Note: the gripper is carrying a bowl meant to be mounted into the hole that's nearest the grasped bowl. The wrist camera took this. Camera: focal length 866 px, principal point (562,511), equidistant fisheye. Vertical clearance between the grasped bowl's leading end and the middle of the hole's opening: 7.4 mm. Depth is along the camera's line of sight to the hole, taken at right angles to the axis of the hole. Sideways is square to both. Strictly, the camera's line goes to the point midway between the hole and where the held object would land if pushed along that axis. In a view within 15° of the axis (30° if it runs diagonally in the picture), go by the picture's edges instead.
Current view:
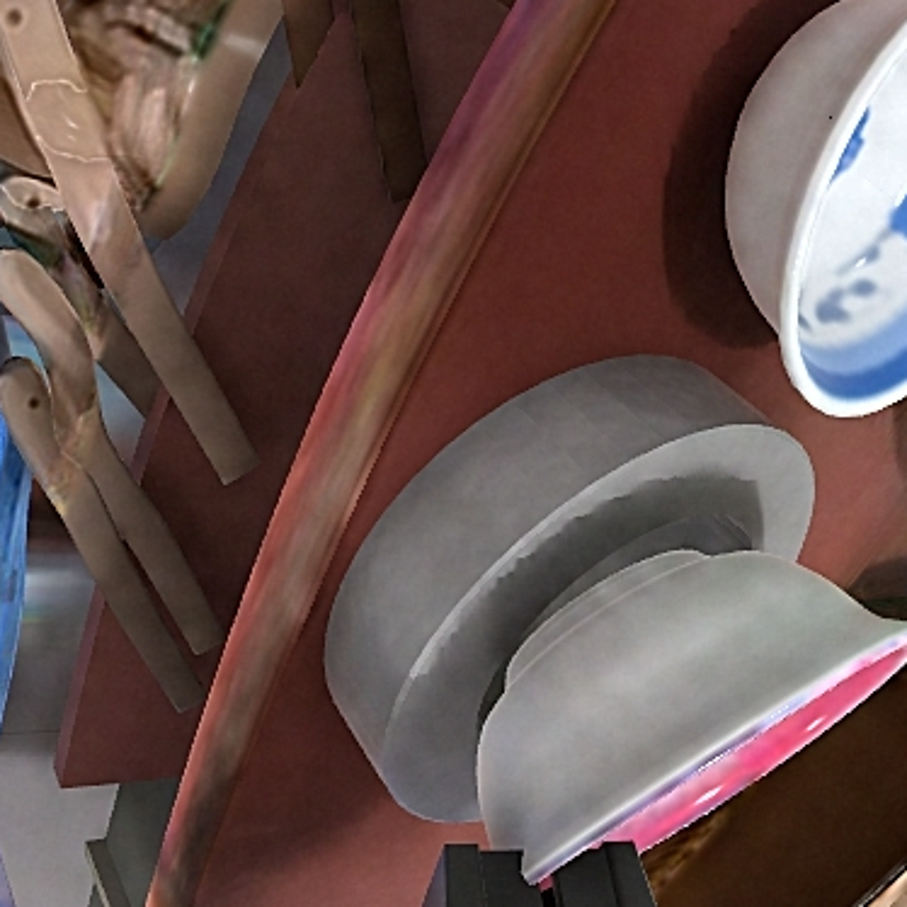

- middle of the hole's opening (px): (623,651)
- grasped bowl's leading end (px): (608,623)
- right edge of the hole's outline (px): (750,536)
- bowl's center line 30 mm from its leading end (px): (700,763)
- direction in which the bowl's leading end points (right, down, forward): [-0.50, -0.75, 0.42]
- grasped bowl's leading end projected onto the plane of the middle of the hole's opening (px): (583,596)

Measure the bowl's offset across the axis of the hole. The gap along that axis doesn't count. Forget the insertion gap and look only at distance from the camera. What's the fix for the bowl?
Move it away from the camera.

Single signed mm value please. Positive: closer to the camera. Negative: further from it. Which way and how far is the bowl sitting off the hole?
30.5

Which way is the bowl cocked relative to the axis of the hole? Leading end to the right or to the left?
right

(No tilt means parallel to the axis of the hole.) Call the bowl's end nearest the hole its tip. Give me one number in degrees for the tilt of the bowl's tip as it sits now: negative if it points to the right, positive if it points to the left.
-8°

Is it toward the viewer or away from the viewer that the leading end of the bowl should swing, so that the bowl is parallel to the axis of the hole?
away

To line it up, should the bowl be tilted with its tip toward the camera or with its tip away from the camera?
Tilt it 9° with its tip away from the camera.
